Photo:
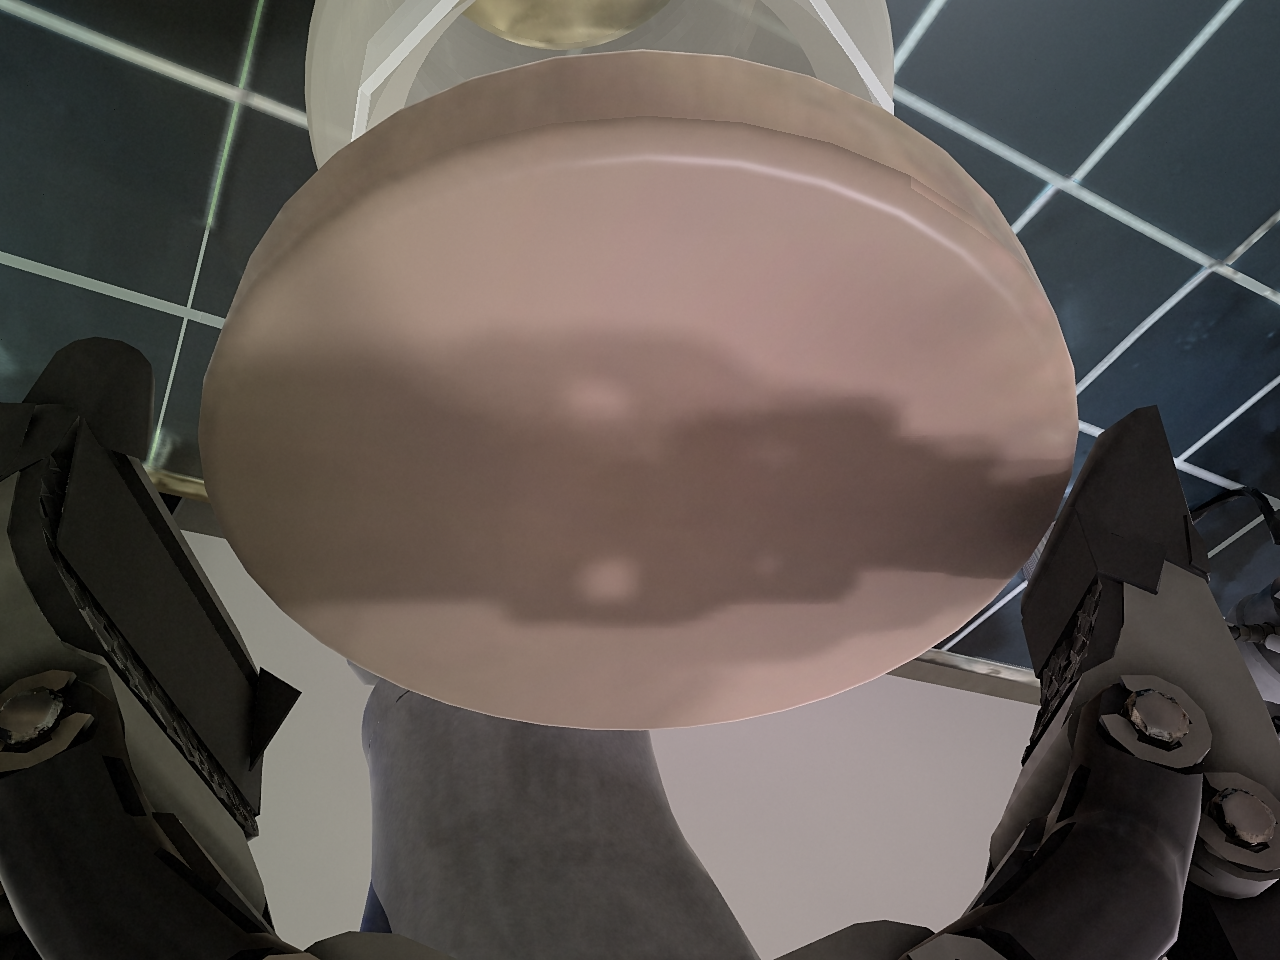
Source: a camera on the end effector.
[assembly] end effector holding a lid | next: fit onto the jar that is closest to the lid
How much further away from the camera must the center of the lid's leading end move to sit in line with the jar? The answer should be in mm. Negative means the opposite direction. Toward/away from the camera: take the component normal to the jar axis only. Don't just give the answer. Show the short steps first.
Leading end at (638, 434), jar at (626, 233)
Gap along the axis ≈ 23.1 mm
Pushed straight on, it lands at (621, 331)
Its miss has a component of 95.6 px farther from the camera
Scale that way ≈ 5.61 px/mm
Offset = 95.6 / 5.61 = 17.0 mm
Answer: -17.0
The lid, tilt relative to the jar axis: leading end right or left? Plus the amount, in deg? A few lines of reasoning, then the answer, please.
Leading end at (638, 434)
10 mm back along its center line: (640, 488)
If it were straight, that would be at (647, 487)
The difference has a component of 6.9 px left
At about 7.62 px/mm, that's 6.9 / 7.62 = 0.9 mm
Its tail end leans asin(0.9 / 10) = 5° that way, so its leading end points right
Answer: right, 5 deg
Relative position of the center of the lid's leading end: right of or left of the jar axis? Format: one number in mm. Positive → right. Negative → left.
-3.2
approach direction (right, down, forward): [-0.12, -0.72, 0.68]
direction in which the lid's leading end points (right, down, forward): [-0.03, -0.73, 0.68]
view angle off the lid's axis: 45 deg
